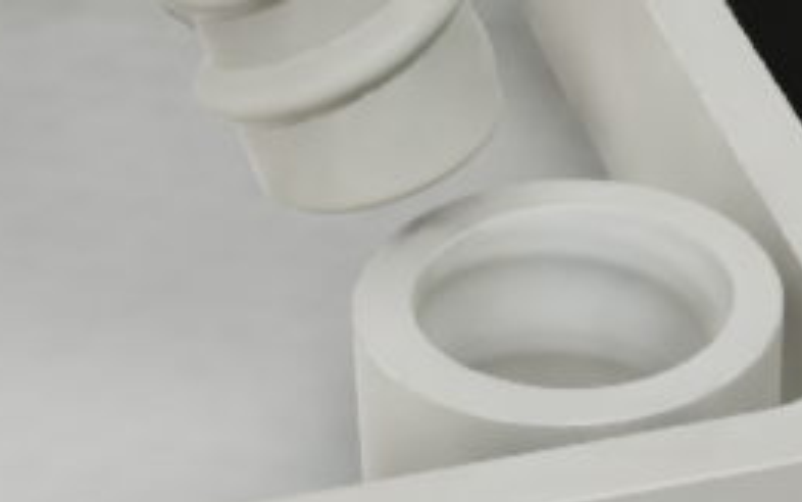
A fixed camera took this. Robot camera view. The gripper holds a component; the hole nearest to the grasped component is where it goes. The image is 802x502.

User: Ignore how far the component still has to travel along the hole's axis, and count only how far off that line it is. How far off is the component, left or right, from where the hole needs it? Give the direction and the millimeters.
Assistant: 14.0 mm left

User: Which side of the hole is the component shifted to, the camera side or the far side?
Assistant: The far side, 14.1 mm.

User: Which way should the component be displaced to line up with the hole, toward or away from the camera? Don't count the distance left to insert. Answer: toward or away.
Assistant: toward
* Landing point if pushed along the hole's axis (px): [388, 200]
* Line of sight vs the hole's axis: 56°
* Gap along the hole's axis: 4.8 mm
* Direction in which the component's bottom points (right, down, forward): [0.30, 0.77, 0.57]
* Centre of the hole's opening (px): [572, 294]
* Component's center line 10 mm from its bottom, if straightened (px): [378, 36]
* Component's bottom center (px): [385, 148]

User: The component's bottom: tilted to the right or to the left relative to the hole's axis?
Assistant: Right

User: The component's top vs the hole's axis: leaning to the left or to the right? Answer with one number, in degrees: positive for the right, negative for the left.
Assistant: -16

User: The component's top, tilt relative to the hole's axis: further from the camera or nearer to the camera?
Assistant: Further

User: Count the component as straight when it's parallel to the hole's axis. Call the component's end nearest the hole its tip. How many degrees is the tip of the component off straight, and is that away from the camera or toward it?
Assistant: 4°, toward the camera
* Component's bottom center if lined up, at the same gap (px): [571, 242]
